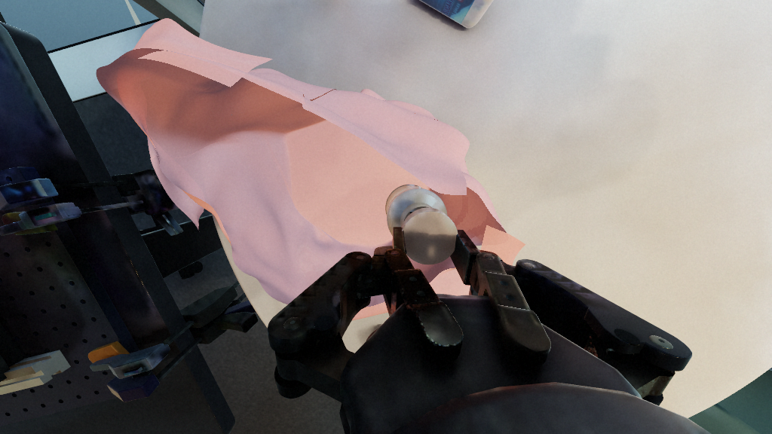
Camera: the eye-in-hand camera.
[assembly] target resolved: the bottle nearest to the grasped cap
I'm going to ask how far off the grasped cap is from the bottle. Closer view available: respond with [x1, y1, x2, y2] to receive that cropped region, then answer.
[370, 200, 470, 300]
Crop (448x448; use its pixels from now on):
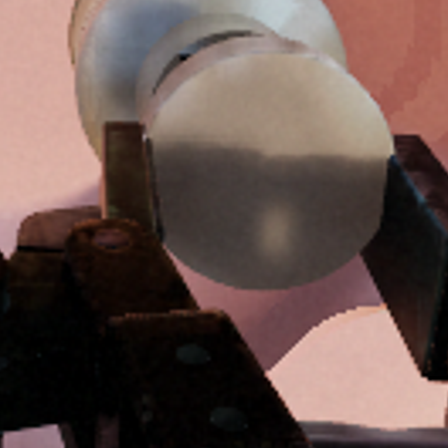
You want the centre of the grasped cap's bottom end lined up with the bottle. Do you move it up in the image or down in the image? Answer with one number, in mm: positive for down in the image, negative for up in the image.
-2
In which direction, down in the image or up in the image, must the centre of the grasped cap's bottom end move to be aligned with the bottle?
up
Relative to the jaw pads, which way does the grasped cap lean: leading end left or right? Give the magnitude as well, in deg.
3° right
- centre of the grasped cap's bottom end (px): (256, 151)
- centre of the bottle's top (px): (234, 115)
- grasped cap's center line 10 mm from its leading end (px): (264, 170)
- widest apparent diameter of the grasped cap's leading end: 240 px
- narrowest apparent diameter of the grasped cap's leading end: 224 px
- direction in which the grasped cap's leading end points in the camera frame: [0.05, -0.22, 0.97]
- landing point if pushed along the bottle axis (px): (238, 128)
